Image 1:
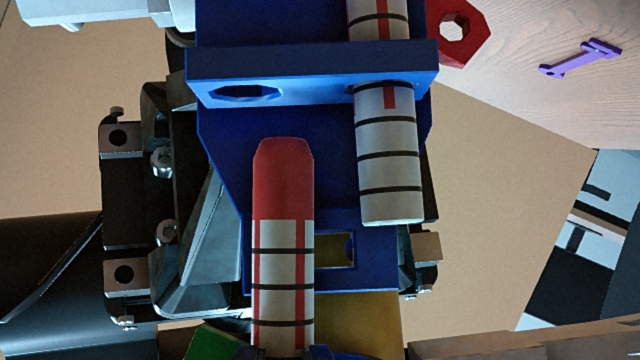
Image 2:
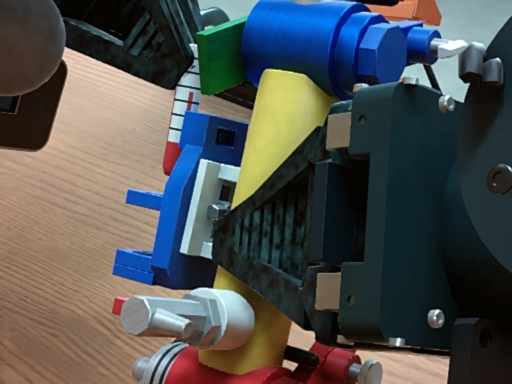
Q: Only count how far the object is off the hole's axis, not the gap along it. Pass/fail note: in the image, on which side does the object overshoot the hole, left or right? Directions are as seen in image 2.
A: Right
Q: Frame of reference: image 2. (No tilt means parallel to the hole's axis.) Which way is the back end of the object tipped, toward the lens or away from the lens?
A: Toward the lens
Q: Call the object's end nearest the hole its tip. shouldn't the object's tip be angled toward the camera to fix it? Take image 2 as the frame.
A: yes
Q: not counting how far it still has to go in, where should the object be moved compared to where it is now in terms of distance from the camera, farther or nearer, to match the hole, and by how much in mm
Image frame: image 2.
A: nearer, 3.7 mm
